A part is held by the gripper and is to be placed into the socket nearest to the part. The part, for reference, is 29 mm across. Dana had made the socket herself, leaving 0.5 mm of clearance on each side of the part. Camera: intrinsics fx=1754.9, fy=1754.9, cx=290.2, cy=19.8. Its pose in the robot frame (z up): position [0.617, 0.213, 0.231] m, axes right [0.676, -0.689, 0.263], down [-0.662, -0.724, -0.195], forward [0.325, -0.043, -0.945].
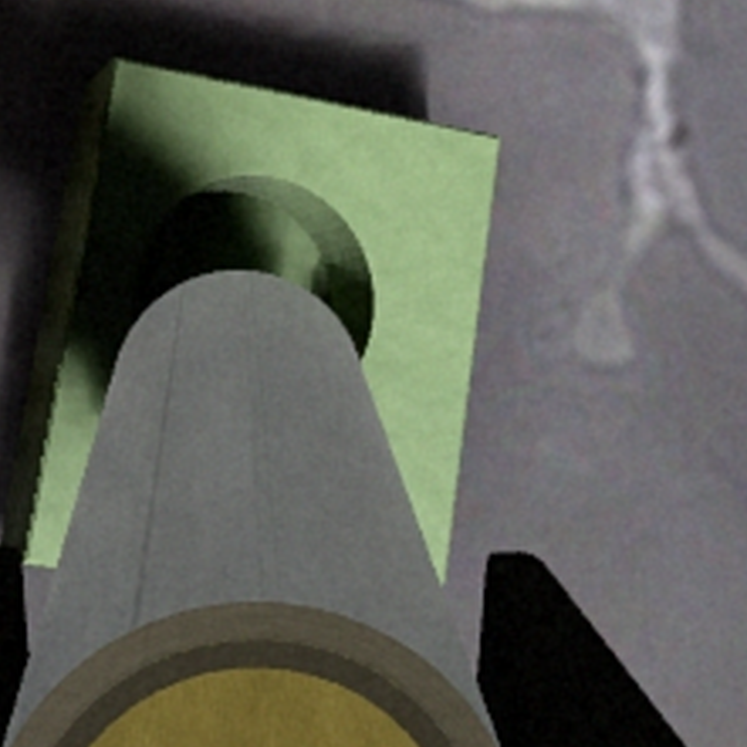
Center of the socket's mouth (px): (254, 300)
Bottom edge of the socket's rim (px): (254, 430)
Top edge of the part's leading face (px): (239, 270)
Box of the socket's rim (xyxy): [131, 176, 374, 429]
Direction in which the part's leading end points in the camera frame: [-0.04, -0.02, 1.00]

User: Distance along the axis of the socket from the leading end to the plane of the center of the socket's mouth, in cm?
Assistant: Can't tell exactly when looking along the axis: roughly 0.2 to 2.4 cm. A side view would help.
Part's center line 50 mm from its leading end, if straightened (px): (371, 400)

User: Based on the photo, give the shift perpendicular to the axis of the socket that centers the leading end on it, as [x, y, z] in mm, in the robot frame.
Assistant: [10.1, 5.5, 0.0]

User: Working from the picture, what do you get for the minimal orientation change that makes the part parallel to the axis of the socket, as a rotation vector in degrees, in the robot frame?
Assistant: [0, 18, 0]

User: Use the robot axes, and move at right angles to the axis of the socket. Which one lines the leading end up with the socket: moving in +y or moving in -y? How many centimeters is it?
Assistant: +y, 0.5 cm

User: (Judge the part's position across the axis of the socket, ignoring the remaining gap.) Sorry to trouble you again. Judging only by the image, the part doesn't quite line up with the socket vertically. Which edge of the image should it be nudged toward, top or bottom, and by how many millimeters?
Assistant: Top, 11 mm

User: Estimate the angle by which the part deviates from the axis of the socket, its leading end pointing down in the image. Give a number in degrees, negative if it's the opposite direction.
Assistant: -12

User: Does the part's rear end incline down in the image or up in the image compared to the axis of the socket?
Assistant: Down

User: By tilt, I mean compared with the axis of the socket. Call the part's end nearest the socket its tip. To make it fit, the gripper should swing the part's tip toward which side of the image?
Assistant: Left

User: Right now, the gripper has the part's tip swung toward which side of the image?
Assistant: Right

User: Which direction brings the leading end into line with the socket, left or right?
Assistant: Right

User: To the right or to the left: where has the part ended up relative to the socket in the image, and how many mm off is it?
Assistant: To the left, 3 mm
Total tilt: 18°
